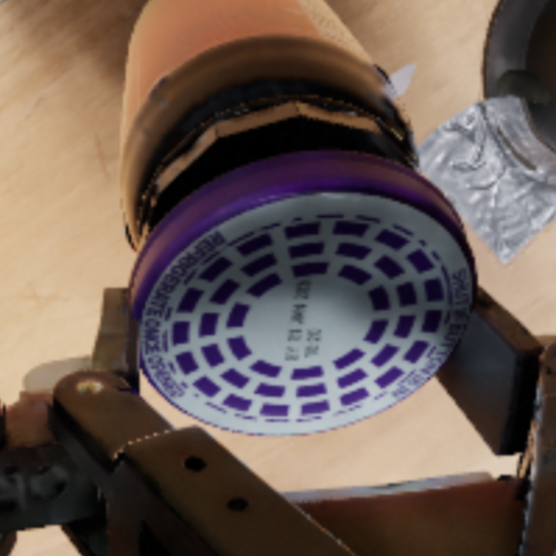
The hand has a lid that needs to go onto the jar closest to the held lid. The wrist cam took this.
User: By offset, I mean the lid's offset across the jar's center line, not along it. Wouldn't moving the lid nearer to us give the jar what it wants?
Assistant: Yes
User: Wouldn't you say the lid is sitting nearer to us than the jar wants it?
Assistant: No
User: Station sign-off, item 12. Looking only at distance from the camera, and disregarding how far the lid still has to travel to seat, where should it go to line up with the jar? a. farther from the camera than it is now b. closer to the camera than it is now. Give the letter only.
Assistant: b
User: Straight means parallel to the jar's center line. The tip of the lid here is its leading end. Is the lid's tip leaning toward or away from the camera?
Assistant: It's leaning toward the camera.
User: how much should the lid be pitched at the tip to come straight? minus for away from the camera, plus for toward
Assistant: -8°
